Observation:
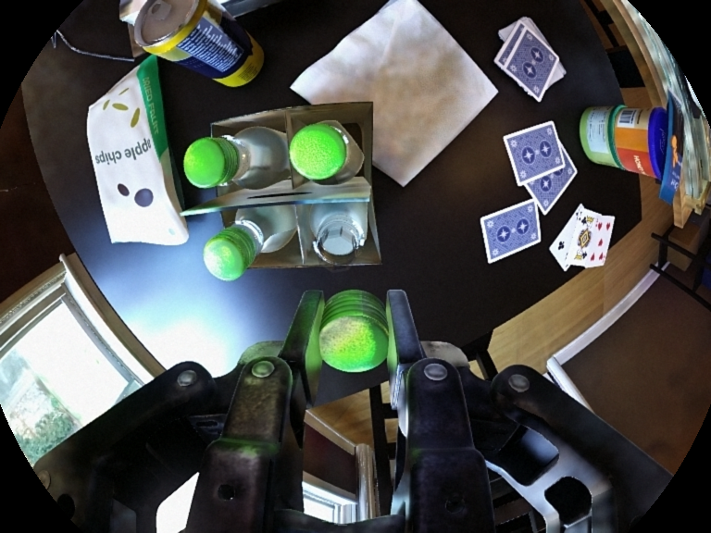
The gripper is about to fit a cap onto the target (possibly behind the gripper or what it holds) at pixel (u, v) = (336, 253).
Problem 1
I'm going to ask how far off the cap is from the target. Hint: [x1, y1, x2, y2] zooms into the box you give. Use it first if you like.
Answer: [260, 190, 450, 380]
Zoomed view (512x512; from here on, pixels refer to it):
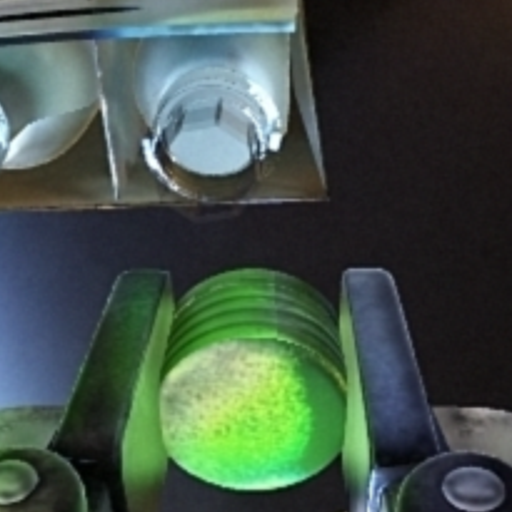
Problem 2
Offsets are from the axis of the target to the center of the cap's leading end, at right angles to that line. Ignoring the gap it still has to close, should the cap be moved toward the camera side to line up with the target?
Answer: Yes
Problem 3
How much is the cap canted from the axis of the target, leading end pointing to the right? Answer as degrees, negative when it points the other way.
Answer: 1
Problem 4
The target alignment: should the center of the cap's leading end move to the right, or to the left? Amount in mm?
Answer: 8.5 mm left
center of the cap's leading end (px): x=253, y=346
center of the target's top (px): x=207, y=172
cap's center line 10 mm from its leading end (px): x=253, y=387
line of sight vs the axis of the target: 21°
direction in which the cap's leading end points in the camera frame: [0.00, -0.38, 0.93]
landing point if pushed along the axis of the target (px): x=250, y=237
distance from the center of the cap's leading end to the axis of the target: 15.3 mm
